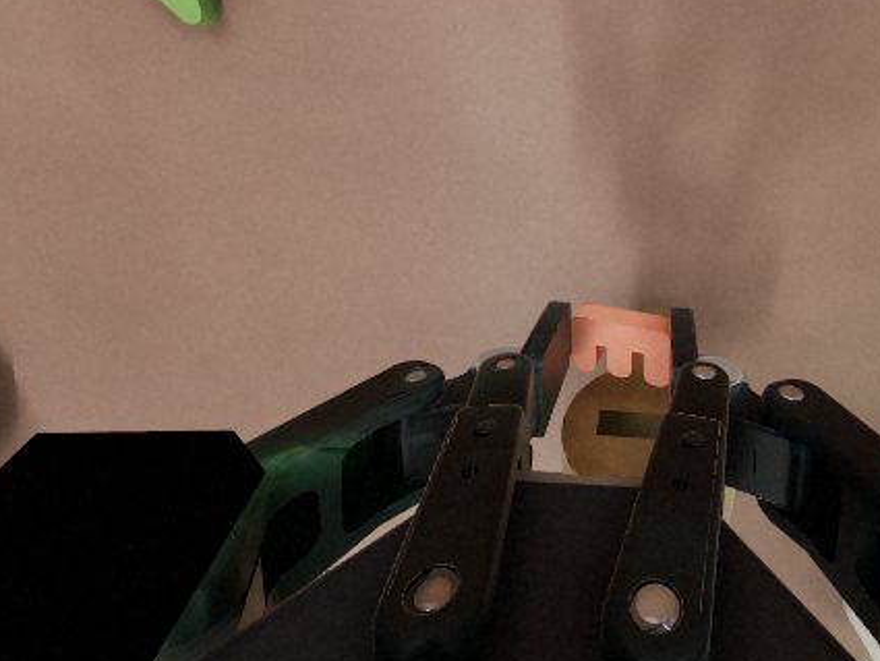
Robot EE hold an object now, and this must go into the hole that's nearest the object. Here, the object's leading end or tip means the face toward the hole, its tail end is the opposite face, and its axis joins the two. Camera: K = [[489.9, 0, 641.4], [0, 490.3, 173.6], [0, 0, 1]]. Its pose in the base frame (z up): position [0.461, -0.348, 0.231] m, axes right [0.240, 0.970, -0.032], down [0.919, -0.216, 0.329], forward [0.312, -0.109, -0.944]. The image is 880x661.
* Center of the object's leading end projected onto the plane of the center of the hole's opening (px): (620, 401)
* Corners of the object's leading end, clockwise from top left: (583, 353), (670, 371), (665, 389), (574, 369)
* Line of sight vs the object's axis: 48 degrees

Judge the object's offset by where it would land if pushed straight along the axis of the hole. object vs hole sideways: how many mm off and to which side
10.3 mm, left

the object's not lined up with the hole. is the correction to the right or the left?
to the right

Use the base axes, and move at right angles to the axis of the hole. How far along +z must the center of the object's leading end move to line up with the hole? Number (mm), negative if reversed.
8.9
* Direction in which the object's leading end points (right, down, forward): [-0.05, 0.94, 0.34]

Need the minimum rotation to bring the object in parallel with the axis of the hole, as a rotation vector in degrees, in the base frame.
[0, 0, -1]

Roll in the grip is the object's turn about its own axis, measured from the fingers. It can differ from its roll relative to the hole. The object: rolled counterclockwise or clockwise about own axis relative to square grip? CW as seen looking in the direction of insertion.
Clockwise

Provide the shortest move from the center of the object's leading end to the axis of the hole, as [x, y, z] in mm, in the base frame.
[3.0, 9.8, 8.9]
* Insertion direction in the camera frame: [-0.06, 0.94, 0.33]
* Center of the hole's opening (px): (651, 425)

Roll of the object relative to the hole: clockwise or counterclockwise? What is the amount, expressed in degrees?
12 degrees clockwise

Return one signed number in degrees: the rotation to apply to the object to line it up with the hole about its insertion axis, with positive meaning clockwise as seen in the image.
-12
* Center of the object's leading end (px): (622, 370)
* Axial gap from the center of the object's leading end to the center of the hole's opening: 12.6 mm

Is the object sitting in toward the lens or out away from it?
out

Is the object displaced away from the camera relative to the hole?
Yes
